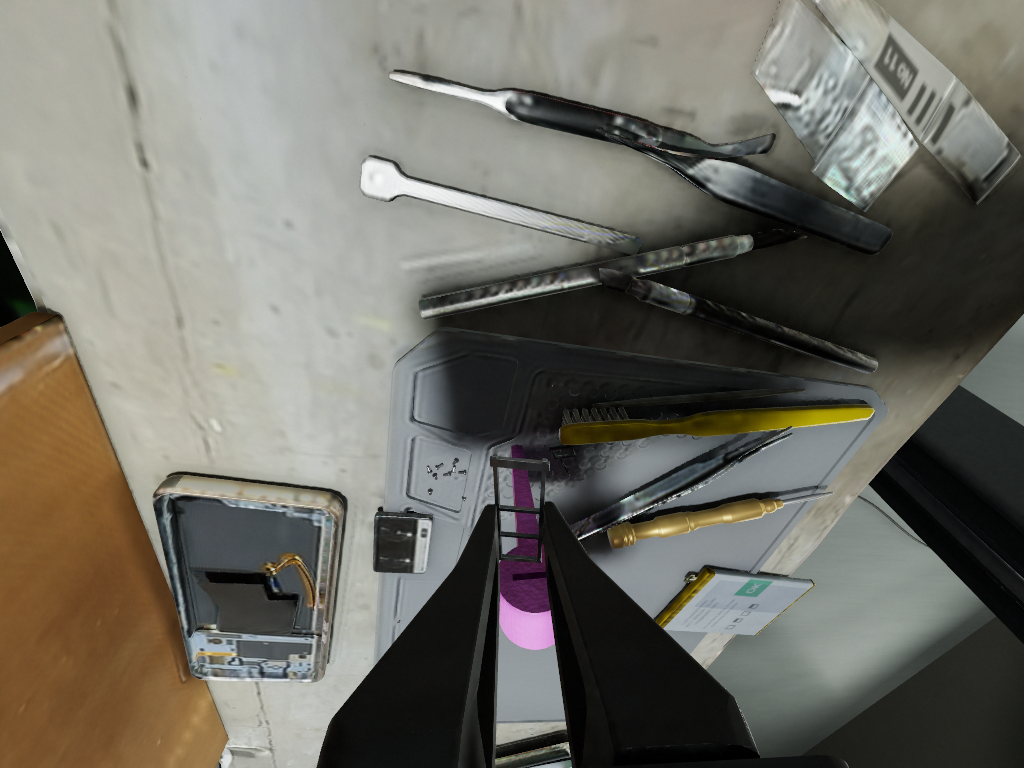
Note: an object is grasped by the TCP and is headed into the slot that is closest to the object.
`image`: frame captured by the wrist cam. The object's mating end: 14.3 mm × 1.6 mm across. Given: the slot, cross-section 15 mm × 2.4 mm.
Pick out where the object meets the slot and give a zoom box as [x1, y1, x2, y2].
[420, 410, 670, 660]
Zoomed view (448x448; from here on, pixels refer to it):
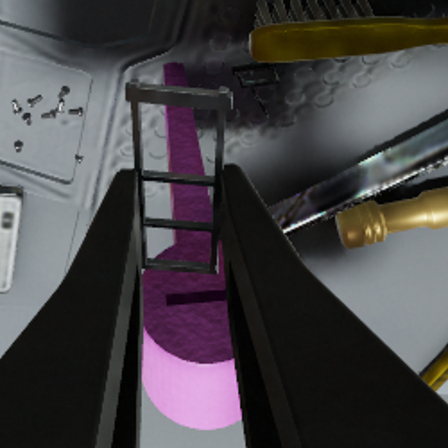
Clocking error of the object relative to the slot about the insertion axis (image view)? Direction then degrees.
CW 14 deg
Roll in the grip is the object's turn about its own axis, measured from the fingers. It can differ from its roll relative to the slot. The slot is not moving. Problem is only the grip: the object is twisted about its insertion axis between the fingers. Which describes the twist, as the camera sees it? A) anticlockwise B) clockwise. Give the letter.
B
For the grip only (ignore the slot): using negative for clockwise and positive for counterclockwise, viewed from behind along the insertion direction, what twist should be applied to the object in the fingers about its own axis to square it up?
11°
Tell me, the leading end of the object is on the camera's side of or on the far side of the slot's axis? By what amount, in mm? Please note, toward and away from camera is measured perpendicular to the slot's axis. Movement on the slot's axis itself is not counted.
camera's side, 3.5 mm
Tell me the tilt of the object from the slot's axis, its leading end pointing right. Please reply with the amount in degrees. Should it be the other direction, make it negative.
0
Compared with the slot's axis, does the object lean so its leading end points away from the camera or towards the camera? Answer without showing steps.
towards
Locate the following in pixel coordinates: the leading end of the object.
x=178, y=270
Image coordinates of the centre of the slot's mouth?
x=204, y=296
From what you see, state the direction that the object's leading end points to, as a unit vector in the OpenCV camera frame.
[0.01, 0.87, 0.50]
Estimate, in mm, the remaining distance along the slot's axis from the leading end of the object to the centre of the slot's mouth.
13.6 mm
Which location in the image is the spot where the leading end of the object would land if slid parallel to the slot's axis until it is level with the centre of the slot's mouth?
x=179, y=313
